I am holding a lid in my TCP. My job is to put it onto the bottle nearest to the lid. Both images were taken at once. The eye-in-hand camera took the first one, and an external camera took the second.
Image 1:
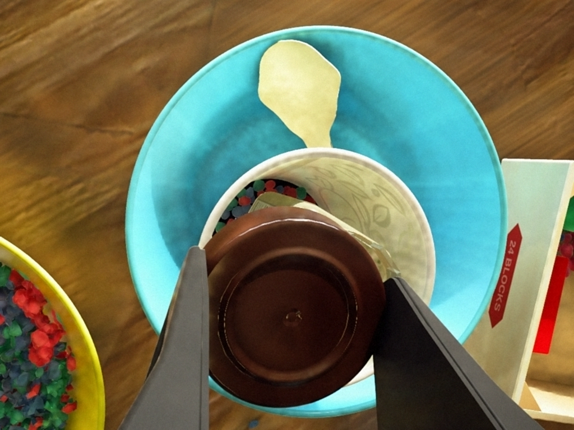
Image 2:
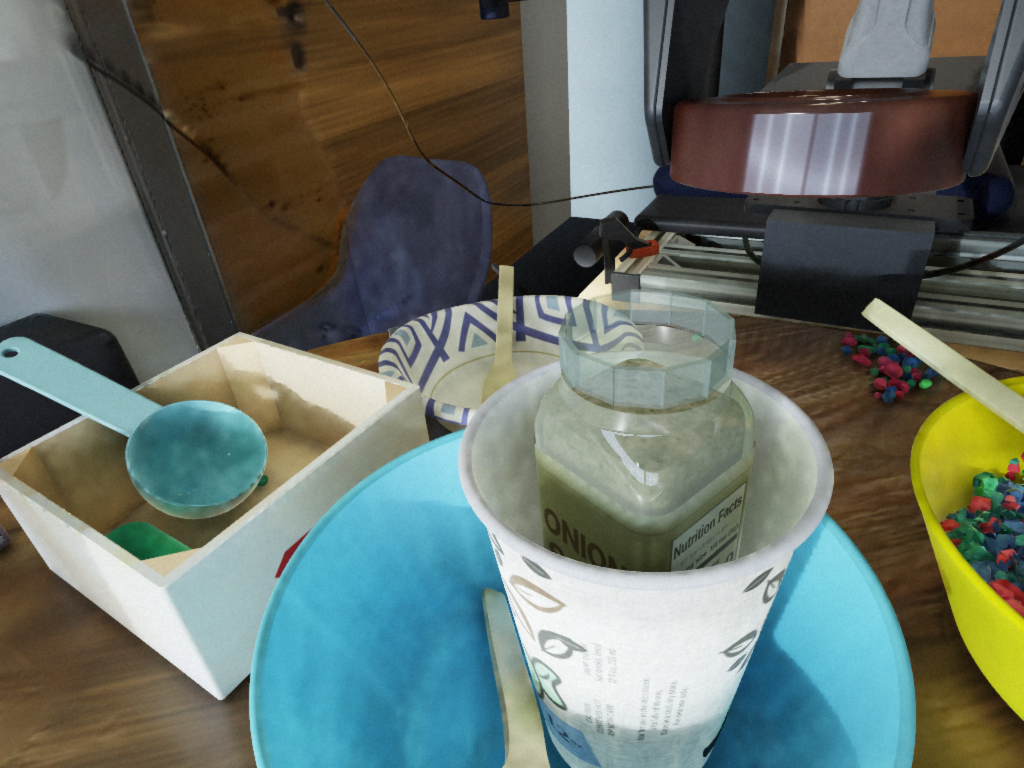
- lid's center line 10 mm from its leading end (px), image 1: (289, 314)
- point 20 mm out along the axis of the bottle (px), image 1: (366, 313)
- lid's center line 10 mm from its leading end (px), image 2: (815, 110)
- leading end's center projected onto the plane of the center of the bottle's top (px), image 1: (256, 269)
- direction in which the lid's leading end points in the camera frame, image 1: [-0.21, -0.23, 0.95]
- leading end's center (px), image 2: (805, 175)
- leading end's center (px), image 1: (280, 298)
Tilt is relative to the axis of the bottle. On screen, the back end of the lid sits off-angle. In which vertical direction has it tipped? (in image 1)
Down
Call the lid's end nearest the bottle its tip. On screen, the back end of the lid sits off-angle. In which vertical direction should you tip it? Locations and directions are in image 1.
Up
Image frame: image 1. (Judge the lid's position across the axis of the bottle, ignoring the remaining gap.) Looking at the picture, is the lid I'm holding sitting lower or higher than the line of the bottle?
higher
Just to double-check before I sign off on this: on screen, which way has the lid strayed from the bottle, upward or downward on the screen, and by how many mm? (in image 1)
Upward, 9.5 mm
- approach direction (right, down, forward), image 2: [0.08, 0.84, 0.54]
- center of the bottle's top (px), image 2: (645, 325)
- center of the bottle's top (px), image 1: (344, 296)
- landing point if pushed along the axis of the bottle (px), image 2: (776, 358)
